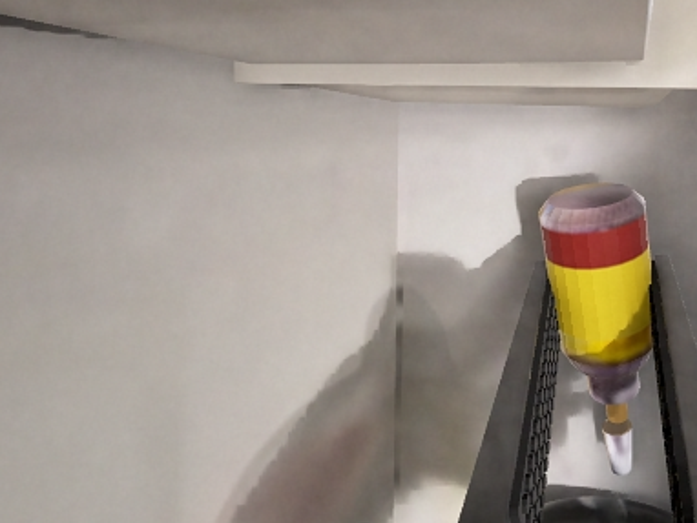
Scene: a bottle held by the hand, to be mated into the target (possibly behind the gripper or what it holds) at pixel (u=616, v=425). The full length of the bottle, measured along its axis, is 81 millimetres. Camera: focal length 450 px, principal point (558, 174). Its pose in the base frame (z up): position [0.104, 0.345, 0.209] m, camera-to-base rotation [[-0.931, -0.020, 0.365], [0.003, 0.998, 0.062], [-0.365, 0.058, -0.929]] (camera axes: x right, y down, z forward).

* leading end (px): (617, 415)
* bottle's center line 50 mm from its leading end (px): (601, 284)
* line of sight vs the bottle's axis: 48.0 degrees
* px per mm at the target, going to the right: 2.8
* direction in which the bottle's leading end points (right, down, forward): [0.14, 0.96, 0.23]
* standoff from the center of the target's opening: 7.1 mm
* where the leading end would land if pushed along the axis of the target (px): (619, 434)
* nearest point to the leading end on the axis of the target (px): (615, 407)

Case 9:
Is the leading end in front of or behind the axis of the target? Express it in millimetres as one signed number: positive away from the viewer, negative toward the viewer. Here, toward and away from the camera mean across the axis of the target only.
-4.4

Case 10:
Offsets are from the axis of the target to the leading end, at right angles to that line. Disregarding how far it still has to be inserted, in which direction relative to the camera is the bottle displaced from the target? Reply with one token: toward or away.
toward

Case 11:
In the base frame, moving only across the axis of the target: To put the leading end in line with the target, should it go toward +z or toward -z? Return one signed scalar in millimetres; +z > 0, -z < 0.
-3.9

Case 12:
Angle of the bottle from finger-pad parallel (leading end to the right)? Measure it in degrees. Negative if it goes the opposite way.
+1.8

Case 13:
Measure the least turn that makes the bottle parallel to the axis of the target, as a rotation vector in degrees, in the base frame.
[7, 1, 1]

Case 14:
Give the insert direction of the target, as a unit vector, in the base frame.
[-0.08, 0.99, -0.09]

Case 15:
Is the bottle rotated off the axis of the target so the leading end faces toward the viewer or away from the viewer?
away

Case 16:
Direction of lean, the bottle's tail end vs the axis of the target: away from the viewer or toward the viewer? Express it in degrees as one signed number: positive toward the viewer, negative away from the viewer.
+7.1
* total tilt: 7.2 degrees
